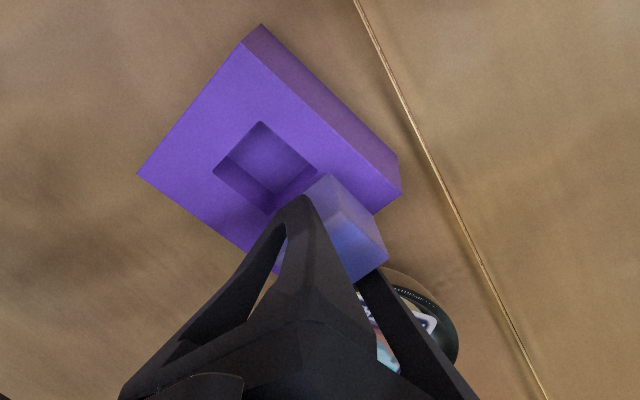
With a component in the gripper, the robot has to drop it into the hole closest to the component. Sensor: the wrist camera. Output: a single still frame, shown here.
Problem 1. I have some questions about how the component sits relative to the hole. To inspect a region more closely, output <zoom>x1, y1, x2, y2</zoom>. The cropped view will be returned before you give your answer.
<zoom>130, 10, 520, 400</zoom>
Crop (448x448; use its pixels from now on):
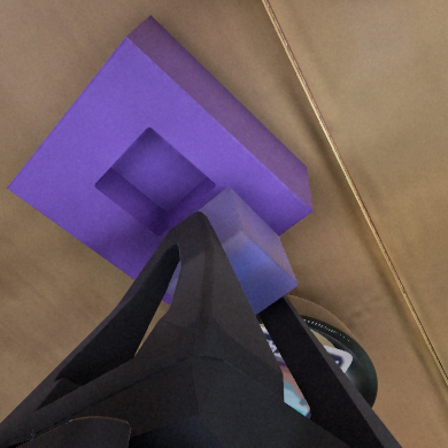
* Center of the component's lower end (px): x=221, y=237
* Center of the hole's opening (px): x=154, y=185
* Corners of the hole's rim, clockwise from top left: x=148, y=125, x=217, y=185, x=158, y=236, x=93, y=185
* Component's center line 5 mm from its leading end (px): x=223, y=245
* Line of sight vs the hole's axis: 32°
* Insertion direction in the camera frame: [0.09, -0.55, 0.83]
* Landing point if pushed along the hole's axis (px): x=222, y=228
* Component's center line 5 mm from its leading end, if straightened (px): x=220, y=245
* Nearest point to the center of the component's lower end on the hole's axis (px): x=150, y=193

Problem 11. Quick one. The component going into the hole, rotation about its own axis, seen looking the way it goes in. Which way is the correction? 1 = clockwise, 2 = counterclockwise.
2

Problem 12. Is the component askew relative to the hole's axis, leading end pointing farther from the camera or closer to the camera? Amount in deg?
5° farther

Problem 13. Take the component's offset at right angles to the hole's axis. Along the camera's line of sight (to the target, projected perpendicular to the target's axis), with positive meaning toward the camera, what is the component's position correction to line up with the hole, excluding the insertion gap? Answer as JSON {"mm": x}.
{"mm": 9.7}

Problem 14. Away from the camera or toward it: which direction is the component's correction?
Toward the camera.

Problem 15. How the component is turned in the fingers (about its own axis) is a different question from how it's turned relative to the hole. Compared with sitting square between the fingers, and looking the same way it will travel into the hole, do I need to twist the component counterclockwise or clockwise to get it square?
counterclockwise

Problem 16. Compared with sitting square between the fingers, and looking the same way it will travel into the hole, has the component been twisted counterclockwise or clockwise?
clockwise

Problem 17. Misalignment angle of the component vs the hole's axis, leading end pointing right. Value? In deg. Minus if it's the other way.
-11

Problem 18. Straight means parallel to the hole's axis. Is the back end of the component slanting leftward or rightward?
It slants rightward.

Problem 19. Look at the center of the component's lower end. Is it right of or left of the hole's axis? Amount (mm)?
26.8 mm right

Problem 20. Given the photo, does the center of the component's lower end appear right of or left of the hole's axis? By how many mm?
26.8 mm right
